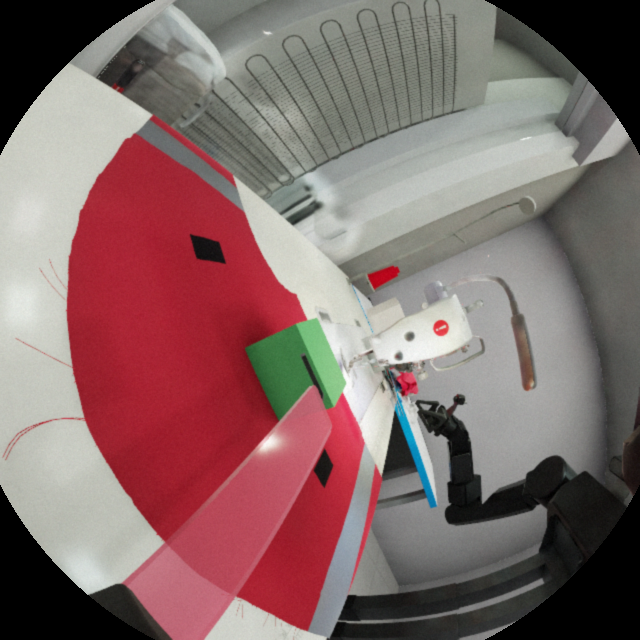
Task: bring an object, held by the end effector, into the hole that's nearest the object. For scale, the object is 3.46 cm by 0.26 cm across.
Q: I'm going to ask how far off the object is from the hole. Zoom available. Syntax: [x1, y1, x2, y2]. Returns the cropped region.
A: [150, 300, 470, 620]
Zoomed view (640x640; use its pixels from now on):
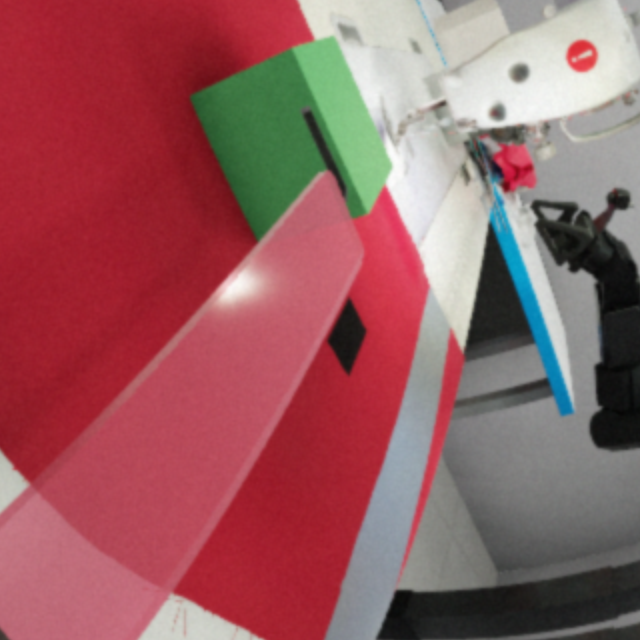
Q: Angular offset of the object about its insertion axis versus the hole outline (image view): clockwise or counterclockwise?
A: clockwise
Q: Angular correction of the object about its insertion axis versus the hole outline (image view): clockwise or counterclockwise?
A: counterclockwise
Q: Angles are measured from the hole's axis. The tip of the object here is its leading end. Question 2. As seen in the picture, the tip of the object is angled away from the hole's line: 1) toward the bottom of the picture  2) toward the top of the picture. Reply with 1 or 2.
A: 2
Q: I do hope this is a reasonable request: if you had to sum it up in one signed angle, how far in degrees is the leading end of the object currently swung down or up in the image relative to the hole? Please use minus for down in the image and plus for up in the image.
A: +5°
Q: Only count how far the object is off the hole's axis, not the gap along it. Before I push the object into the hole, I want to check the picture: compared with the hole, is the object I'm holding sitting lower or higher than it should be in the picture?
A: lower
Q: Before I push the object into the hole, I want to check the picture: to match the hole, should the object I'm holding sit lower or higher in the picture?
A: higher
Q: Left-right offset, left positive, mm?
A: -15.3 mm
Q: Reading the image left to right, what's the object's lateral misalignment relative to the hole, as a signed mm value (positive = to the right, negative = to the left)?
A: +15.3 mm
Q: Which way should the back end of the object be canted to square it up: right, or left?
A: It should be canted right.
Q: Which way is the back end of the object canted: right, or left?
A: It's canted left.
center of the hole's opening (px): [326, 155]
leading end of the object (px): [346, 215]
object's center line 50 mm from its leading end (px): [282, 314]
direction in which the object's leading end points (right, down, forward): [0.30, -0.17, 0.94]
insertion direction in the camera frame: [0.27, -0.09, 0.96]
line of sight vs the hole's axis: 25°
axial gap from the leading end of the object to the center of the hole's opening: 28.5 mm
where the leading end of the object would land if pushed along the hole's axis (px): [366, 182]
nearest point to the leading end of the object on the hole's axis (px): [299, 182]
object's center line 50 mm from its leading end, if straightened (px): [288, 303]
